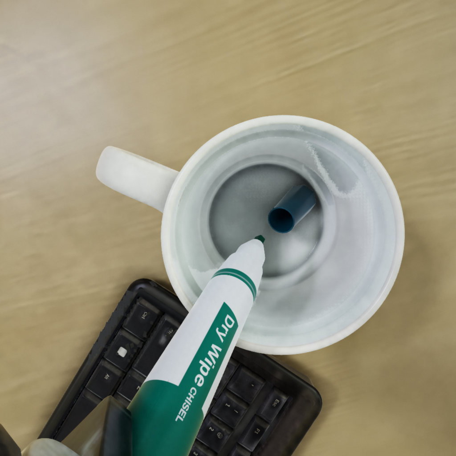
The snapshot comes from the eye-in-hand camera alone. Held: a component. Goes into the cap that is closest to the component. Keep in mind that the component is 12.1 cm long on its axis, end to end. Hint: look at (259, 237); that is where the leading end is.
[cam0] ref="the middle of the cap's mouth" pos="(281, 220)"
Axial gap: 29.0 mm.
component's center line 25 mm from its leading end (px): (242, 269)
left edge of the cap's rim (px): (269, 217)
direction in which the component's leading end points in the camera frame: [0.34, -0.48, 0.81]
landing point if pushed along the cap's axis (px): (281, 214)
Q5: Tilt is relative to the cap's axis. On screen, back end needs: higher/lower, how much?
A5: Higher, 5°
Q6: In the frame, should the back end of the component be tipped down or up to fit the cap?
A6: up
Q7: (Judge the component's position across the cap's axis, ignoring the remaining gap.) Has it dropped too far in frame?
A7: No
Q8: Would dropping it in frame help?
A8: Yes
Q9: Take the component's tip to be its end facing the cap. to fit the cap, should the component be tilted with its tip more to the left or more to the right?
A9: right
